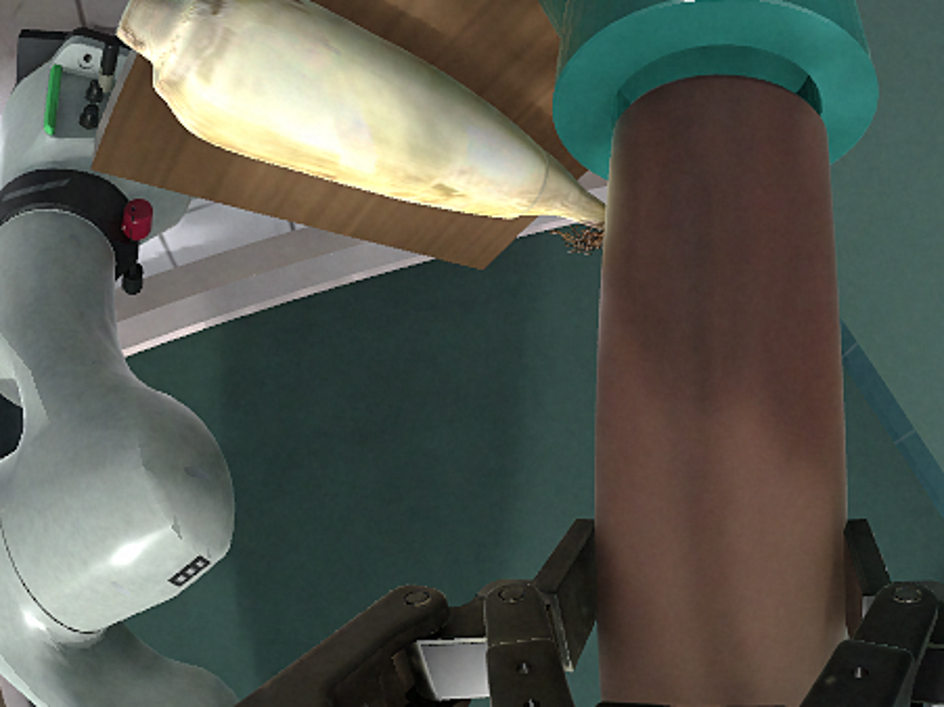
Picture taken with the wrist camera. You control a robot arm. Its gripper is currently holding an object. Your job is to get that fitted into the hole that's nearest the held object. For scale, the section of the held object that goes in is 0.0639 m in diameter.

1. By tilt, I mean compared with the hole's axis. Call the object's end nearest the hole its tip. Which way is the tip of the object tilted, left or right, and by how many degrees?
Right, 4 degrees
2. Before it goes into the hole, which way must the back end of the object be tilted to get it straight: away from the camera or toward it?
The back end must be tilted 5° toward the camera.
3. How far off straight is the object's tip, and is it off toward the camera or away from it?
5°, toward the camera
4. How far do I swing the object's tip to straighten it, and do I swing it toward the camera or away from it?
5°, away from the camera
